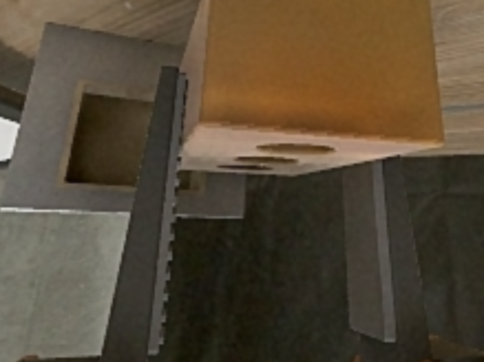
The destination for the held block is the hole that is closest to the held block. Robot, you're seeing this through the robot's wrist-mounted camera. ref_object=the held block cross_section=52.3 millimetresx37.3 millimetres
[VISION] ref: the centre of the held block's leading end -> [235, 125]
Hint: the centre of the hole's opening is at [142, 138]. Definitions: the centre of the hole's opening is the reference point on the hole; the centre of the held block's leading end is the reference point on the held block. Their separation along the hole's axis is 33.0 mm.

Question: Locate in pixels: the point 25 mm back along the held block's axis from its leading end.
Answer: [249, 114]
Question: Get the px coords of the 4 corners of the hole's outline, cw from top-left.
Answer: [84, 83], [208, 101], [199, 190], [63, 182]
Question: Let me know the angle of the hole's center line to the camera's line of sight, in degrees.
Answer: 10
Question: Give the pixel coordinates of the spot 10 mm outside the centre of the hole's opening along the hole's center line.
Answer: [146, 135]
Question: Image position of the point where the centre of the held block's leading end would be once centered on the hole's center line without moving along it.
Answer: [155, 128]
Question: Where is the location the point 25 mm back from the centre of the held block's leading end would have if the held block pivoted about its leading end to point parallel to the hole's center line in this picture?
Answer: [258, 116]
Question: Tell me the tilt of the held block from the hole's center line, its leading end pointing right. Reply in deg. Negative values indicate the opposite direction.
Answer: 8
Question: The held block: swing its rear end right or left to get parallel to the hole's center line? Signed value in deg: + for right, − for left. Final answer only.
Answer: 8
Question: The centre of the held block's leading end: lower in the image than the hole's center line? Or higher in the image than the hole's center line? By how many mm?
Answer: 3 mm higher
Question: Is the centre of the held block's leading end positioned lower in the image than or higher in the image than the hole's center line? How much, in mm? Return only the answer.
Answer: 3 mm higher
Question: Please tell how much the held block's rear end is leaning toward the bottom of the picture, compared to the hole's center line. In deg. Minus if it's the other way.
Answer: -1
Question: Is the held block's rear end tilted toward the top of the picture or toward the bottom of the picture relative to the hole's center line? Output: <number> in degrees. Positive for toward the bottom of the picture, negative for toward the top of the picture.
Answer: -1
